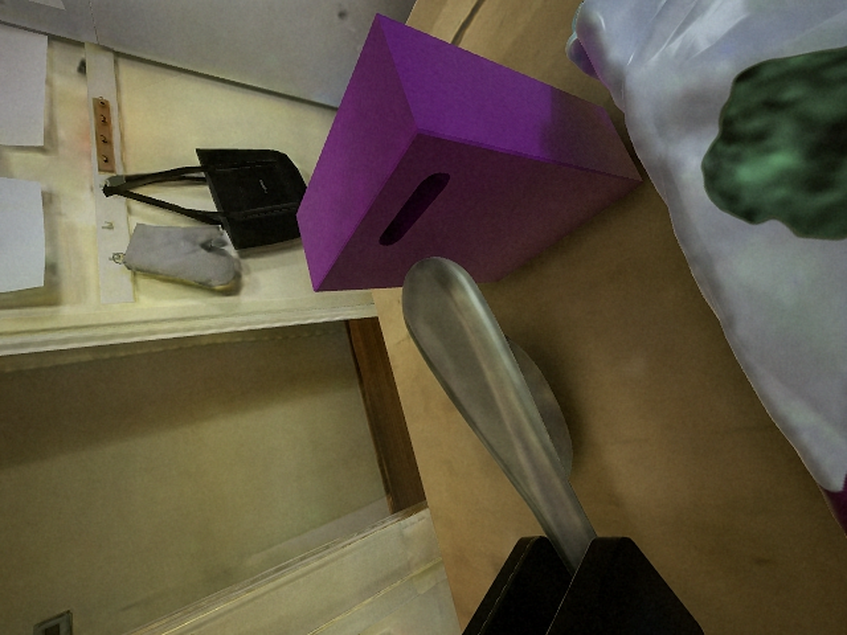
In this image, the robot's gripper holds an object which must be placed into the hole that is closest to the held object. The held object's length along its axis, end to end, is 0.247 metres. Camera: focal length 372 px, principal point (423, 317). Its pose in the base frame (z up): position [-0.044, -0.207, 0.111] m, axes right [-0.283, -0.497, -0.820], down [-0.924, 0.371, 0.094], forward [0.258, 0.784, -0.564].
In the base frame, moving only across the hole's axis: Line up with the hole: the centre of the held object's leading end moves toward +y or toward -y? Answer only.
-y
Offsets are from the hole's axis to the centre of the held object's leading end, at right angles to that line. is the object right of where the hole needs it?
no
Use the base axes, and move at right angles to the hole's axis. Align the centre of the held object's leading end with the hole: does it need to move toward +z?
yes
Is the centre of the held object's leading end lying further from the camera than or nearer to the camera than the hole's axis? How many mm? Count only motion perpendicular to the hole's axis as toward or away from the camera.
further, 9.3 mm
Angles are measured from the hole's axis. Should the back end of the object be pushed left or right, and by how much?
Left, 12.3°
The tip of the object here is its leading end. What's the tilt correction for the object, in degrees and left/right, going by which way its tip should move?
12.3° right
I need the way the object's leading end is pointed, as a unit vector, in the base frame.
[0.98, 0.12, 0.18]
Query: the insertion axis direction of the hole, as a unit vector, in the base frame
[1.00, 0.00, 0.00]
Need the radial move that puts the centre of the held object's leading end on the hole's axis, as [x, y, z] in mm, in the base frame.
[0.0, -9.3, 3.2]
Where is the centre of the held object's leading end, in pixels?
(413, 267)
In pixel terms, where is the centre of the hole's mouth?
(410, 213)
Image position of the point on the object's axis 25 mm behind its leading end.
(466, 358)
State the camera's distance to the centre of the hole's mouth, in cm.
8.6 cm
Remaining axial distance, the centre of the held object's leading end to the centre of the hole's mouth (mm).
8.5 mm
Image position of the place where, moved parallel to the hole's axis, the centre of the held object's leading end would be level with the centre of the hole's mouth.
(403, 236)
